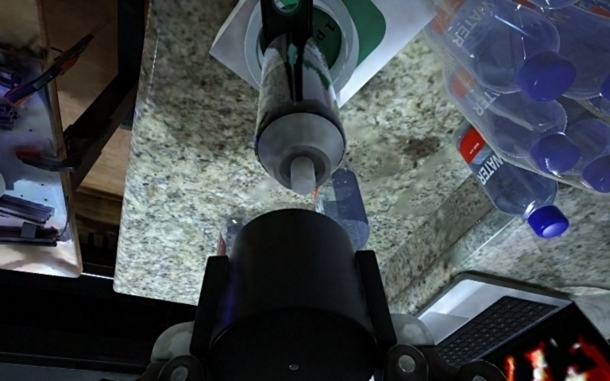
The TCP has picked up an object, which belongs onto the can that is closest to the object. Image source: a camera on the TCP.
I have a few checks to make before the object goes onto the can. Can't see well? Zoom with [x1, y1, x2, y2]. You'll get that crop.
[140, 101, 420, 381]
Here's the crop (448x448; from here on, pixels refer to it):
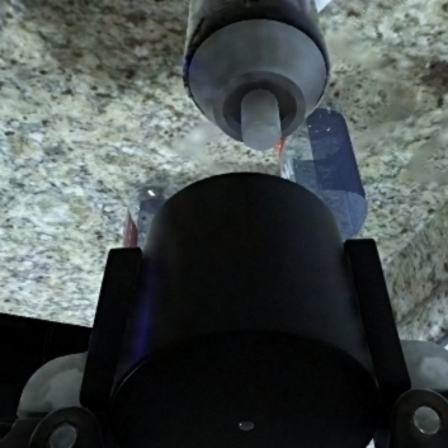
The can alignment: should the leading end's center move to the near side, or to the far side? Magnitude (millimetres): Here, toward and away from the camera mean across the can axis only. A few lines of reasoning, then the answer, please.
Leading end at (244, 253), can at (262, 138)
Gap along the axis ≈ 36.2 mm
Pushed straight on, it lands at (241, 158)
Its miss has a component of 19.1 px to the far side
Scale that way ≈ 2.41 px/mm
Offset = 19.1 / 2.41 = 7.9 mm
=> near side, 7.9 mm
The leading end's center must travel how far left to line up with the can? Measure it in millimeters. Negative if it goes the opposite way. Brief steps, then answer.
Leading end at (244, 253), can at (262, 138)
Gap along the axis ≈ 36.2 mm
Pushed straight on, it lands at (241, 158)
Its miss has a component of 21.9 px left
Scale that way ≈ 3.25 px/mm
Offset = 21.9 / 3.25 = 6.7 mm
=> -6.7
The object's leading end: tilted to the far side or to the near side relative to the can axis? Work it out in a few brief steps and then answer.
If it were straight, the object would be seen about 53° from end-on
It's seen about 42° from end-on
Its rear end leans 53 - 42 = 11° to the near side, so its leading end points to the far side
=> far side
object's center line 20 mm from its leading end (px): (244, 311)
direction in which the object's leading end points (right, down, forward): [-0.04, -0.50, 0.86]
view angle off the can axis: 41 deg
